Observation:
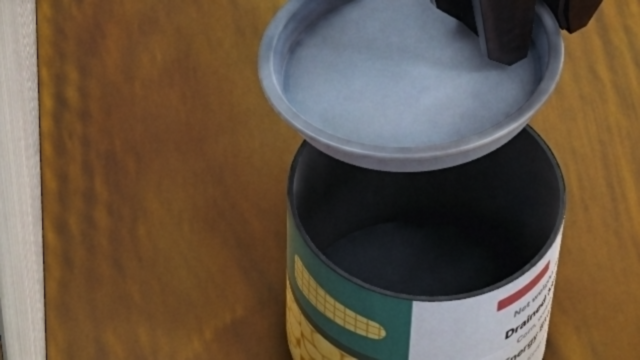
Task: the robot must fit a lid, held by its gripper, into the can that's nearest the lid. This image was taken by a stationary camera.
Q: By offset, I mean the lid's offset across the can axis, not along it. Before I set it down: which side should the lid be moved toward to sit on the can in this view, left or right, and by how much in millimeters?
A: Right, 5 millimeters
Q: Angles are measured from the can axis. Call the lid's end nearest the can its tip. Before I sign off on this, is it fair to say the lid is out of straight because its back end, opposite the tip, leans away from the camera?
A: Yes
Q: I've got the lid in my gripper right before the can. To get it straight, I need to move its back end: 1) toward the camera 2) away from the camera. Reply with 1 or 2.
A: 1
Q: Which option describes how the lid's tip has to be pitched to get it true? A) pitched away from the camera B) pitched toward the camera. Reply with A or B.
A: A
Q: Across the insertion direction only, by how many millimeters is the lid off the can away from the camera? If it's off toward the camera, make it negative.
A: +2 mm
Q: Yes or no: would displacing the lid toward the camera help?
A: Yes
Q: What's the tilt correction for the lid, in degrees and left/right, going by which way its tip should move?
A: 5.4° left
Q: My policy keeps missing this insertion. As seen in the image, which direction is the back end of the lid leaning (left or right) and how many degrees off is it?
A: Left, 5.4 degrees
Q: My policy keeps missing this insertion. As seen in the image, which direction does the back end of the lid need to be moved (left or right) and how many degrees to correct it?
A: Right, 5.4 degrees
